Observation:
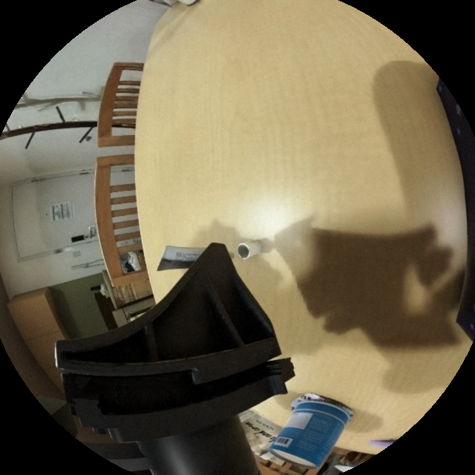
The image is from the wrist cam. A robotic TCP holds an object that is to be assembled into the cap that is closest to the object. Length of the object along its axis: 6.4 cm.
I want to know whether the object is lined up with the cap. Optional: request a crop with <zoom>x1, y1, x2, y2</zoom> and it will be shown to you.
<zoom>200, 200, 300, 300</zoom>
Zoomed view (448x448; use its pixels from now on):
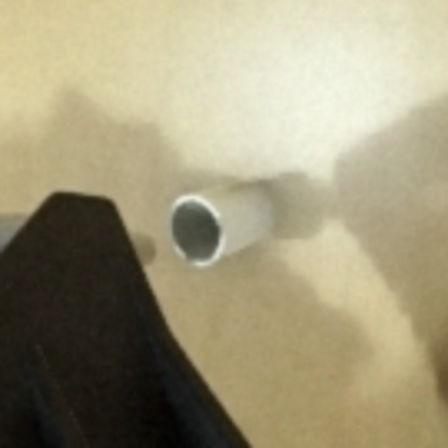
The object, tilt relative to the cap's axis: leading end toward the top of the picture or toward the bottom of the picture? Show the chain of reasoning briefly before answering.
Leading end at [145, 249]
10 mm back along its center line: [106, 252]
If it were straight, that would be at [107, 263]
The difference has a component of 10.9 px toward the top of the picture
At about 5.46 px/mm, that's 10.9 / 5.46 = 2.0 mm
Its rear end leans asin(2.0 / 10) = 12° that way, so its leading end points toward the bottom of the picture
So: Down
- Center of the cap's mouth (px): [195, 230]
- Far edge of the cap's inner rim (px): [174, 238]
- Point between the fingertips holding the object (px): [50, 231]
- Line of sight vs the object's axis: 46 degrees
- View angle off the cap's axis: 43 degrees
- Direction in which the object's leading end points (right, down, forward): [0.69, 0.02, 0.72]
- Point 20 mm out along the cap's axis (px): [126, 256]
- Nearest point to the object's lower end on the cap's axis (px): [146, 248]
